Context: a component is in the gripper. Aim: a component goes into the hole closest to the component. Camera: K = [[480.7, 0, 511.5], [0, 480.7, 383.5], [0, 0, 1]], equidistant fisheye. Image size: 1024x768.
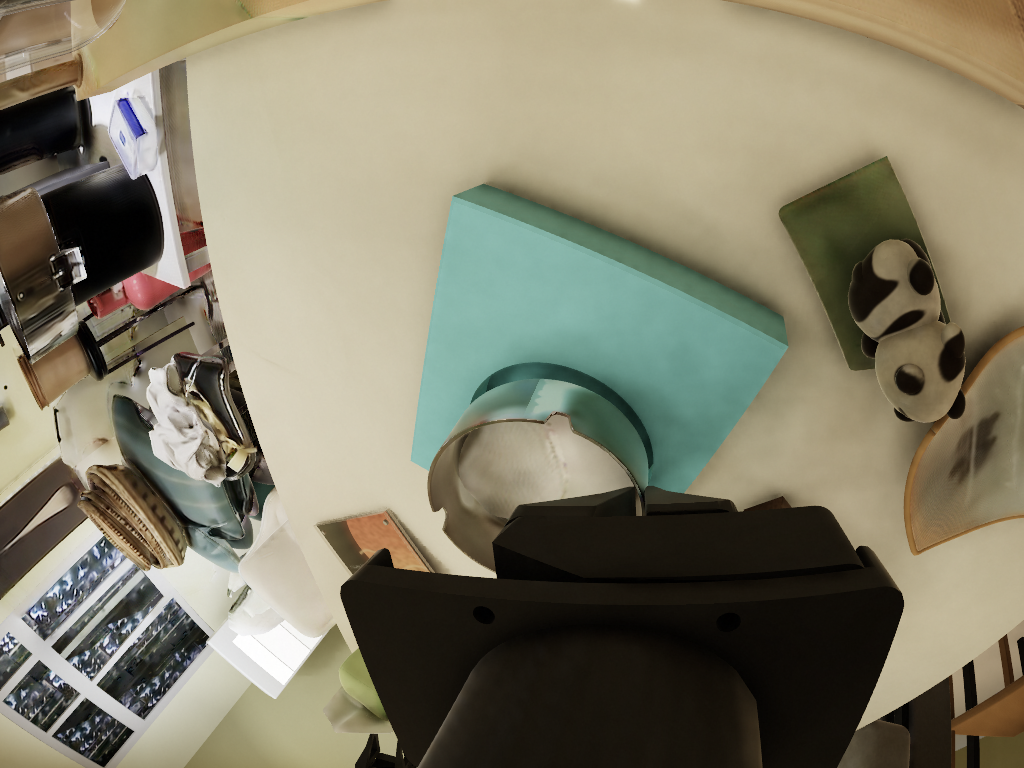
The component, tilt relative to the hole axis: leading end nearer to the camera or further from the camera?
Further

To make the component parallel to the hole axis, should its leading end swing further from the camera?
No

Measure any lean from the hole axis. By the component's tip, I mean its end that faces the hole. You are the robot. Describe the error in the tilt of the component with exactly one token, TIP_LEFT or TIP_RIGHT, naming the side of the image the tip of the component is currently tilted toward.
TIP_LEFT

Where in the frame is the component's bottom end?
(548, 465)

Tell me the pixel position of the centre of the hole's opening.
(555, 448)

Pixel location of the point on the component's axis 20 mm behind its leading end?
(538, 496)

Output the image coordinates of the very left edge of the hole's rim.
(470, 401)

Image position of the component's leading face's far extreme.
(515, 526)

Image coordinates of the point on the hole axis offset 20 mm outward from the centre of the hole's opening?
(538, 480)

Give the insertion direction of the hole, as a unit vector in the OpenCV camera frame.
[0.41, -0.52, 0.75]

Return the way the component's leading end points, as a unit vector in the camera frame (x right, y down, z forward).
[0.25, -0.45, 0.86]

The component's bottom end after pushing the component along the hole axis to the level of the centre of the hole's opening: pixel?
(556, 450)

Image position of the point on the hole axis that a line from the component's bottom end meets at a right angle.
(547, 464)
